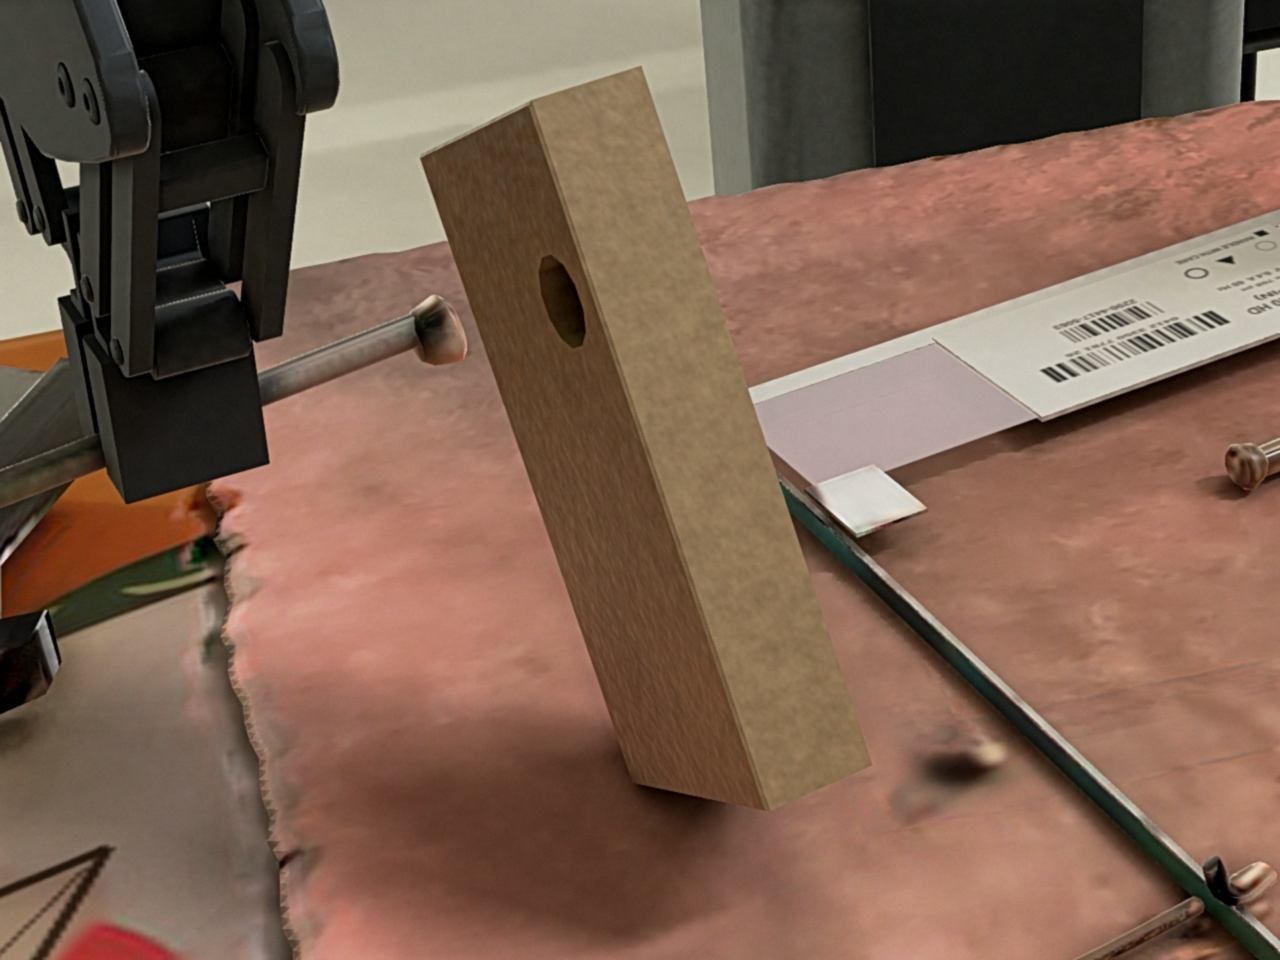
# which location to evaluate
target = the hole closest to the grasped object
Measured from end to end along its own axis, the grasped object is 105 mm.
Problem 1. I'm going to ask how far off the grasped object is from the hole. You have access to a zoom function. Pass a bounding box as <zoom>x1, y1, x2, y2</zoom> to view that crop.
<zoom>140, 0, 640, 500</zoom>
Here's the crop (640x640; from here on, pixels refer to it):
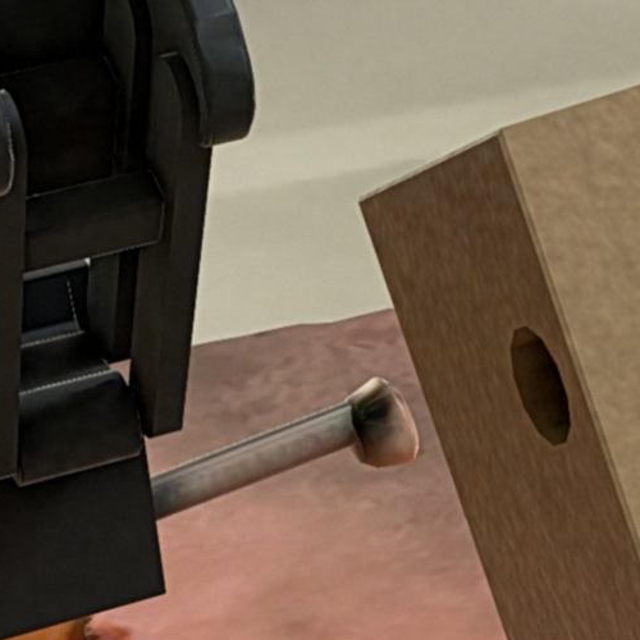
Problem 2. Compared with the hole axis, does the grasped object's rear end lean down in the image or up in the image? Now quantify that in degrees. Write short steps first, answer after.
Leading end at (403, 416)
20 mm back along its center line: (218, 488)
If it were straight, that would be at (218, 480)
The difference has a component of 7.9 px down in the image
At about 10.3 px/mm, that's 7.9 / 10.3 = 0.8 mm
Its rear end leans asin(0.8 / 20) = 2° that way, so its leading end points up in the image
=> down, 2°
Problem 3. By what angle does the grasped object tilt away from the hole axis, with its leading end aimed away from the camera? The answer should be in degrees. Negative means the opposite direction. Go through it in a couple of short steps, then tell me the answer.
Leading end at (403, 416)
20 mm back along its center line: (218, 488)
If it were straight, that would be at (218, 480)
The difference has a component of 4.1 px away from the camera
At about 2.76 px/mm, that's 4.1 / 2.76 = 1.5 mm
Its rear end leans asin(1.5 / 20) = 4° that way, so its leading end points towards the camera
=> -4
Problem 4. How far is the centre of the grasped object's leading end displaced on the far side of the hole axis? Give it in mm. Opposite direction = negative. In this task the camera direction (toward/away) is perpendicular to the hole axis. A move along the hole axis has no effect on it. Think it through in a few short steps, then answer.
Leading end at (403, 416), hole at (540, 386)
Gap along the axis ≈ 17.8 mm
Pushed straight in, it lands at (560, 362)
Its miss has a component of 27.0 px towards the camera
Scale that way ≈ 3.59 px/mm
Offset = 27.0 / 3.59 = 7.5 mm
=> -7.5
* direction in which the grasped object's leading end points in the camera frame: [0.88, -0.37, 0.29]
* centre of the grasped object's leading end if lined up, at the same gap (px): (385, 440)
